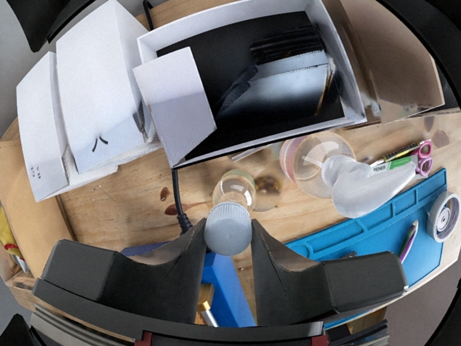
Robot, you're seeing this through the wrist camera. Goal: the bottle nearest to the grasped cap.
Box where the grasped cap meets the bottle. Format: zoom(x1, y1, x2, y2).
zoom(190, 170, 290, 270)
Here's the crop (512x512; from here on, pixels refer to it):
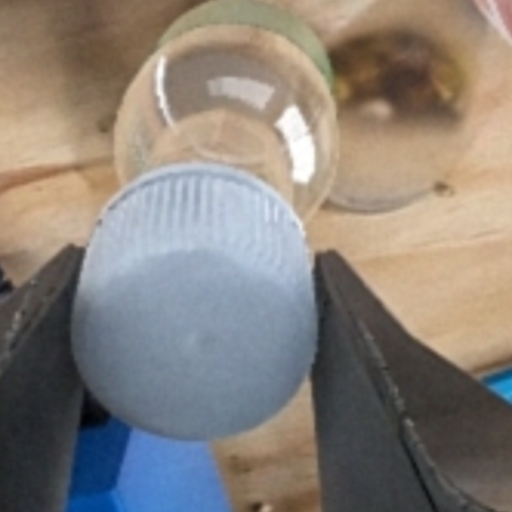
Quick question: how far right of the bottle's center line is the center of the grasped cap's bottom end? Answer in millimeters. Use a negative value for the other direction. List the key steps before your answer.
Leading end at (198, 263), bottle at (207, 218)
Gap along the axis ≈ 18.0 mm
Pushed straight on, it lands at (208, 219)
Its miss has a component of 0.6 px right
Scale that way ≈ 6.26 px/mm
Offset = 0.6 / 6.26 = 0.1 mm
Answer: 0.1
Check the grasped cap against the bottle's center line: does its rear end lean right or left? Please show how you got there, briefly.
Leading end at (198, 263)
20 mm back along its center line: (193, 335)
If it were straight, that would be at (184, 324)
The difference has a component of 11.1 px right
At about 7.91 px/mm, that's 11.1 / 7.91 = 1.4 mm
Its rear end leans asin(1.4 / 20) = 4° that way, so its leading end points left
Answer: right
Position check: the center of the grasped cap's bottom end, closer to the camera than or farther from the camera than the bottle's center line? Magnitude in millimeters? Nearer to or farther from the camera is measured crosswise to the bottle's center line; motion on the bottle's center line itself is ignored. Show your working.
Leading end at (198, 263), bottle at (207, 218)
Gap along the axis ≈ 18.0 mm
Pushed straight on, it lands at (208, 219)
Its miss has a component of 0.4 px farther from the camera
Scale that way ≈ 5.8 px/mm
Offset = 0.4 / 5.8 = 0.1 mm
Answer: 0.1 mm farther
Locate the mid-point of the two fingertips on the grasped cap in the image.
(198, 239)
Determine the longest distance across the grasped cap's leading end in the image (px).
220
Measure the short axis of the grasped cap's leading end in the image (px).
193
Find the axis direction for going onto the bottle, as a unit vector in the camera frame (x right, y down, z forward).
[0.08, -0.17, 0.98]
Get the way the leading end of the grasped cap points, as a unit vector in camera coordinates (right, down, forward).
[0.02, -0.24, 0.97]
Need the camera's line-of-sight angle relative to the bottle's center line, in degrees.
21
